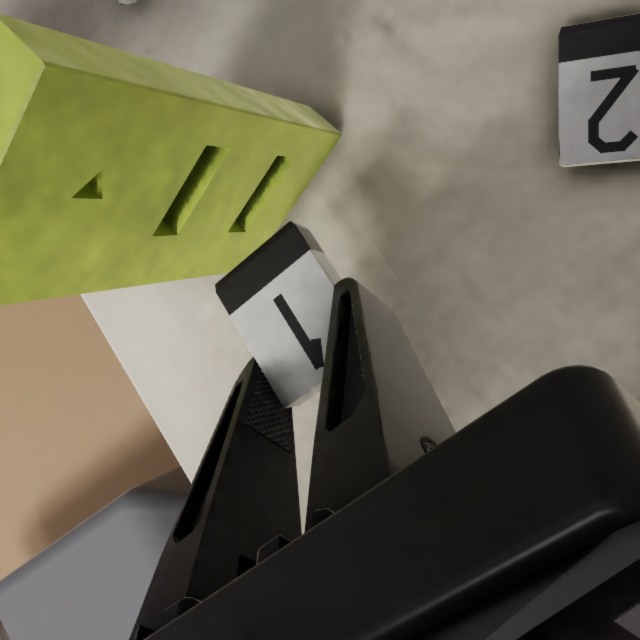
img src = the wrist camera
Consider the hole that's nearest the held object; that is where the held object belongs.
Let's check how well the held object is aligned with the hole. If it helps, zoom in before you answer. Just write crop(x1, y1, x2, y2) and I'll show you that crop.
crop(40, 80, 390, 430)
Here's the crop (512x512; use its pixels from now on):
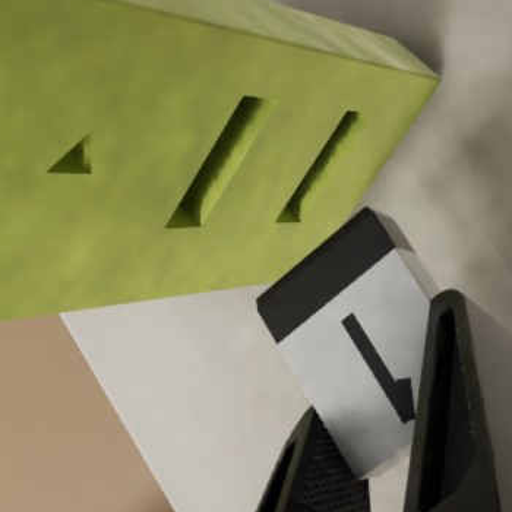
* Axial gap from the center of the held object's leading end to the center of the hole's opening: 25.9 mm

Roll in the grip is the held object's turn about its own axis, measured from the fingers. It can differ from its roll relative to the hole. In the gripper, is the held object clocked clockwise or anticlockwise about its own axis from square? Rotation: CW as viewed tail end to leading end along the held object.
Clockwise
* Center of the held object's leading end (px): [319, 255]
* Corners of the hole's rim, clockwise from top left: [243, 95], [278, 100], [201, 226], [164, 228]

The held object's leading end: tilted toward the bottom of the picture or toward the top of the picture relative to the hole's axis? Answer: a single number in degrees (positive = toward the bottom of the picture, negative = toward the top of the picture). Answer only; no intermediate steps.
-13

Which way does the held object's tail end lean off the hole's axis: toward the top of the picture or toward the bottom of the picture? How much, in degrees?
Down, 13°

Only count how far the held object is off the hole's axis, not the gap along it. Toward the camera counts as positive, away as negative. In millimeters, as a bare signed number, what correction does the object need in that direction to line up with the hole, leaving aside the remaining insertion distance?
-3.0

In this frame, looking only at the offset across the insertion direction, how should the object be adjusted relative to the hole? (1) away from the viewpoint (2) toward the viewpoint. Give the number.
1
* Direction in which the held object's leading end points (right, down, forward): [-0.52, -0.82, 0.26]

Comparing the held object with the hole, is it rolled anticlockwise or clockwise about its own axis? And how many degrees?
Clockwise, 9°

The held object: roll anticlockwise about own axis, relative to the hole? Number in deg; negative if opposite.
-9
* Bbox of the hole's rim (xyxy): [164, 95, 278, 228]
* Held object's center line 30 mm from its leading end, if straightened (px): [448, 380]
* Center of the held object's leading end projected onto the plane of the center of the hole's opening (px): [216, 156]
